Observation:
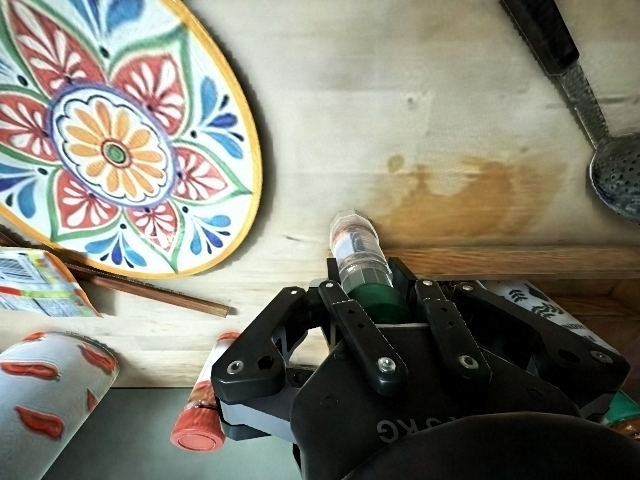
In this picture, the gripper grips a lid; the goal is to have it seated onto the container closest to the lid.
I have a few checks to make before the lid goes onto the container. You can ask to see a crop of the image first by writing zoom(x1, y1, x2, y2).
zoom(330, 230, 450, 350)
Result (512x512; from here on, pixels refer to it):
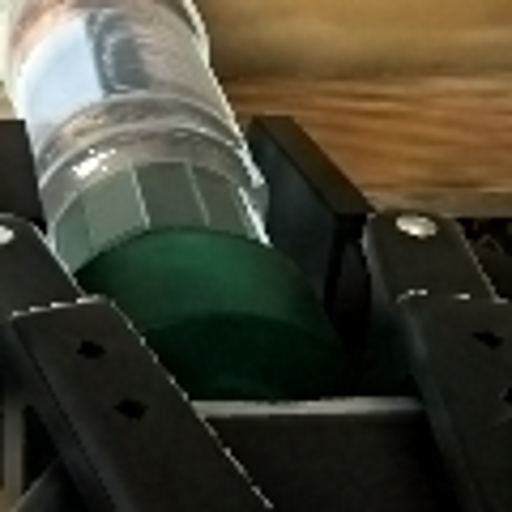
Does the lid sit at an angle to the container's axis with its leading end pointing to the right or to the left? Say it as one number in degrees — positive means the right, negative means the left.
1
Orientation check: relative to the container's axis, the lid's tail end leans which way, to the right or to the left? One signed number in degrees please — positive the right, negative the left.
-1
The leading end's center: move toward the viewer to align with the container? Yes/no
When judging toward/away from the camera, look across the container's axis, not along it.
no
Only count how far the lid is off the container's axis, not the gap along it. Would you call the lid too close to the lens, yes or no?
Yes
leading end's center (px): [178, 333]
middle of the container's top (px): [171, 306]
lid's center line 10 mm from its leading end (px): [193, 389]
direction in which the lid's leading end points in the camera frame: [0.00, -0.50, 0.87]
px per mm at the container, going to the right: 6.6
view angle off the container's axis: 46°
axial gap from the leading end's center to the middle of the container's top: 7.5 mm
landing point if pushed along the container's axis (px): [167, 296]
